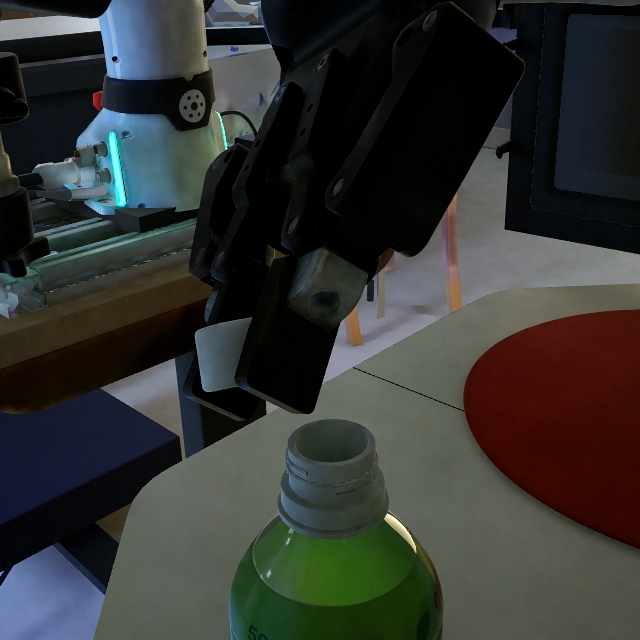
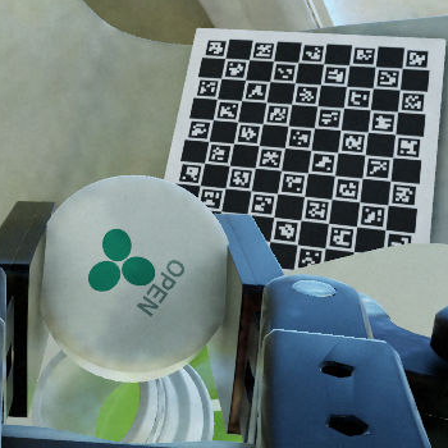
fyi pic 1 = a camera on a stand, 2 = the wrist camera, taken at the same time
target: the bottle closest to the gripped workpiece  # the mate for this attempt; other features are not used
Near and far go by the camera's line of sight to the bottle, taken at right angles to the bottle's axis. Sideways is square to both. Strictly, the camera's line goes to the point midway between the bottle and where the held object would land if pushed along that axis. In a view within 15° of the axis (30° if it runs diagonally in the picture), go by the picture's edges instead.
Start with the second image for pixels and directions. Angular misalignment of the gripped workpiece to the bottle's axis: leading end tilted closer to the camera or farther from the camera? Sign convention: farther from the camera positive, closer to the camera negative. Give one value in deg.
29

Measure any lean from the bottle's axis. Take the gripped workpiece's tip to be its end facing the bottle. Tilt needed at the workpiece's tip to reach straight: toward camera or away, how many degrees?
Toward, 29°

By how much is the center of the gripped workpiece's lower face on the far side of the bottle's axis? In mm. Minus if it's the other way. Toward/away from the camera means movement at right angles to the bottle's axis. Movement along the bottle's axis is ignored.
-6.2

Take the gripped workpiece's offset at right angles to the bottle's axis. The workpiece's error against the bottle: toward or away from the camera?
Toward

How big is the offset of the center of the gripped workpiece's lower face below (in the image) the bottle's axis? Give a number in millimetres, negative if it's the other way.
-19.8
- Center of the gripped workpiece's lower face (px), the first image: (257, 383)
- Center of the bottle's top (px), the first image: (331, 441)
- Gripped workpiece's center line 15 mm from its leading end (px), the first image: (248, 330)
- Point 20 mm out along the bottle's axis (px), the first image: (329, 378)
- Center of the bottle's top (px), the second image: (88, 399)
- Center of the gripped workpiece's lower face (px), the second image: (131, 291)
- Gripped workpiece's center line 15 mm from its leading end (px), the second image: (133, 272)
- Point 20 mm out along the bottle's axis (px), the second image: (29, 368)
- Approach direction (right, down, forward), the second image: [0.48, 0.43, 0.77]
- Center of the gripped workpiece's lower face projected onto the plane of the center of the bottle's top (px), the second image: (171, 324)
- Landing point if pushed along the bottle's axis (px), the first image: (260, 434)
